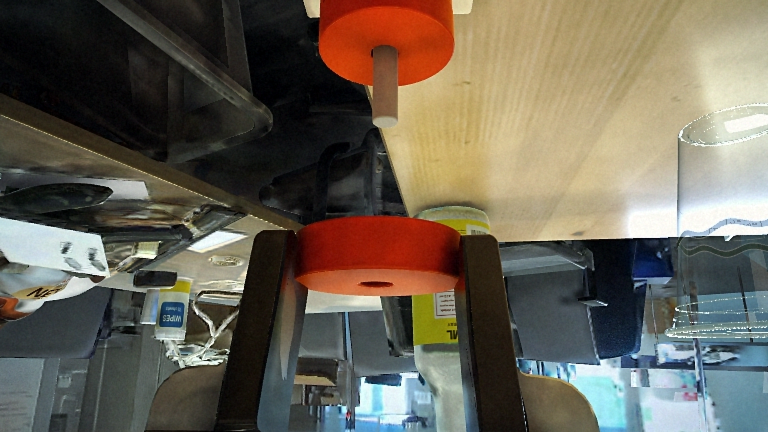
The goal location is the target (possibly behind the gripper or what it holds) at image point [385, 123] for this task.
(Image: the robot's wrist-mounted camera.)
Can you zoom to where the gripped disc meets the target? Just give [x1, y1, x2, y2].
[170, 0, 530, 360]
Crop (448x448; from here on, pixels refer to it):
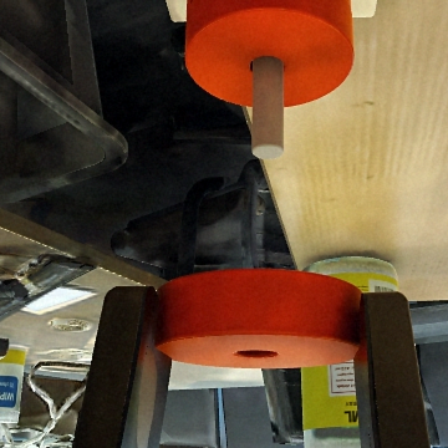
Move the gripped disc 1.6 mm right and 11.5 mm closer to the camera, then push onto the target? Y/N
No. That move goes the wrong way. Shift the gripped disc 1.6 mm right and 11.5 mm farther from the camera. Then slide it straight on.
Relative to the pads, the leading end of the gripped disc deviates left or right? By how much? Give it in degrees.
0°
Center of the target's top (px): (268, 153)
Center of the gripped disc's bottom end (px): (259, 297)
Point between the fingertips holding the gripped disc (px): (257, 311)
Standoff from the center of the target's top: 34.0 mm
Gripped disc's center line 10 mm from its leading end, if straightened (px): (259, 353)
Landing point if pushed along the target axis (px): (260, 126)
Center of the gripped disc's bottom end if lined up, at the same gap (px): (267, 311)
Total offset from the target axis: 11.6 mm
